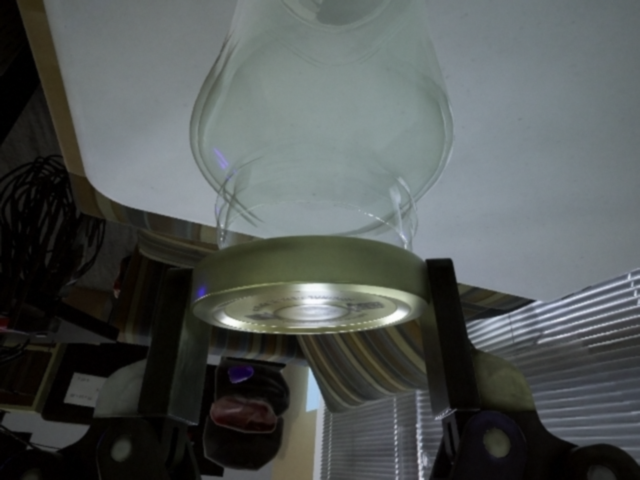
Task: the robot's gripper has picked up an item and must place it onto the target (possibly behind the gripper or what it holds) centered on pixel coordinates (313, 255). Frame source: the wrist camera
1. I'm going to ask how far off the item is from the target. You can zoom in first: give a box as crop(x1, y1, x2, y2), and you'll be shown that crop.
crop(160, 90, 520, 450)
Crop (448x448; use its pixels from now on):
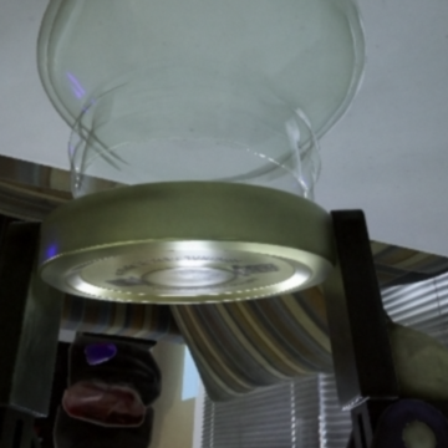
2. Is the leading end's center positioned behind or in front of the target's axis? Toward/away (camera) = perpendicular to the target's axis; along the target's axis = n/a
behind
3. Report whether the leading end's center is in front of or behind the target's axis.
behind
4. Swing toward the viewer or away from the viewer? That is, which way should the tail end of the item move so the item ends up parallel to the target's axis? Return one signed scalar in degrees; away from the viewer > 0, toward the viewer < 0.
-7
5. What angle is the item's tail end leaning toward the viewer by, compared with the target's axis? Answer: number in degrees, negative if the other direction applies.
-7
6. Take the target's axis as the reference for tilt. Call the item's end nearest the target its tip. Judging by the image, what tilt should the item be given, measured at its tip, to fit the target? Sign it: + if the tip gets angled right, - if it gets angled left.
5°
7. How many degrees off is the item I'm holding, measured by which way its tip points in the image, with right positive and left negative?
-5°
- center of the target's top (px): (191, 206)
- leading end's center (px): (187, 235)
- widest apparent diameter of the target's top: 245 px
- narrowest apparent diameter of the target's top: 116 px
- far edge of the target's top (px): (187, 252)
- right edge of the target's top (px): (312, 215)
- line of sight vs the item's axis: 73°
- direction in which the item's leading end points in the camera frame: [-0.02, -0.92, 0.38]
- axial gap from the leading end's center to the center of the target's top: 6 mm
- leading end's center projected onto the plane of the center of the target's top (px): (189, 211)
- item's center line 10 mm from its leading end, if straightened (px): (184, 275)
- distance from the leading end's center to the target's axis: 3 mm
